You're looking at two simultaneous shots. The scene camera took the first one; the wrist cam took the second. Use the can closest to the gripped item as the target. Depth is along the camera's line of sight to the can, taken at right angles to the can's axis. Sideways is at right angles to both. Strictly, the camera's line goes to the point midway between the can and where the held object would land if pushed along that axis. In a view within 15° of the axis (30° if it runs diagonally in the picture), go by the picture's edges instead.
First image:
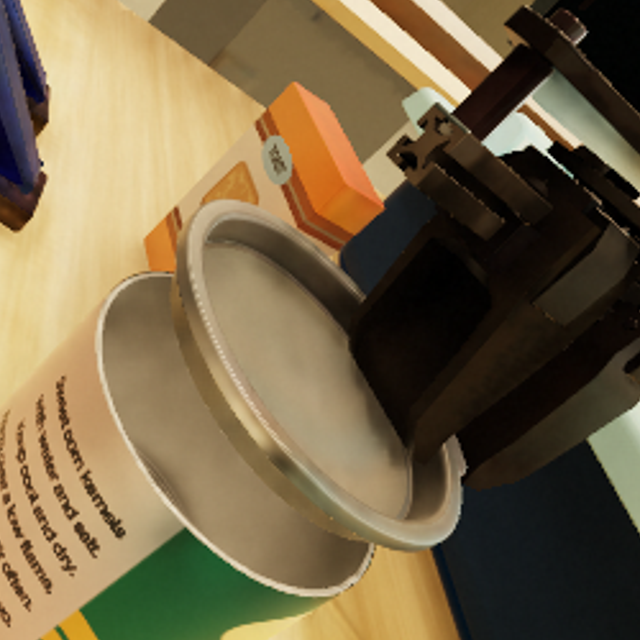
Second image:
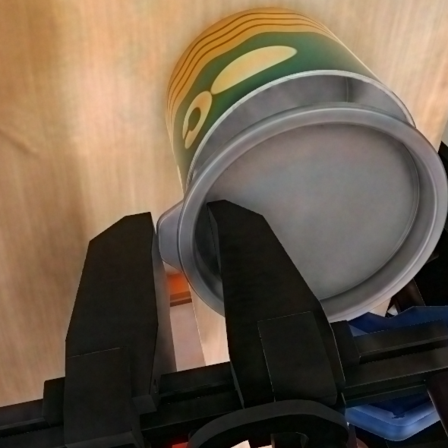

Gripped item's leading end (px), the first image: (293, 380)
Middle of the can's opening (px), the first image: (246, 414)
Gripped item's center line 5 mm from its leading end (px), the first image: (315, 365)
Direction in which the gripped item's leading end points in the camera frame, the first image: [-0.68, 0.60, 0.43]
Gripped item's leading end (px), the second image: (307, 215)
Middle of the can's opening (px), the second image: (306, 187)
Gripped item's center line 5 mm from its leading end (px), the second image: (312, 227)
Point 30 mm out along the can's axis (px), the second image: (346, 259)
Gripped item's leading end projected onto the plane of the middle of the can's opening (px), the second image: (296, 193)
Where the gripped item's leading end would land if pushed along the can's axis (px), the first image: (255, 411)
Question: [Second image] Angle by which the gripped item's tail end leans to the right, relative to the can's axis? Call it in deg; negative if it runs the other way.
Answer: -2
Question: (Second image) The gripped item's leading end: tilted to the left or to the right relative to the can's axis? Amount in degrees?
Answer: Right, 2°
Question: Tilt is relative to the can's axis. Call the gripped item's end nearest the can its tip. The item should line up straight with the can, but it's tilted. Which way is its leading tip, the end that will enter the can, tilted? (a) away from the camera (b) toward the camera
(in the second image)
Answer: a
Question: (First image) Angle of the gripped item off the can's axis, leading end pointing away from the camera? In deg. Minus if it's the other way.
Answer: -1
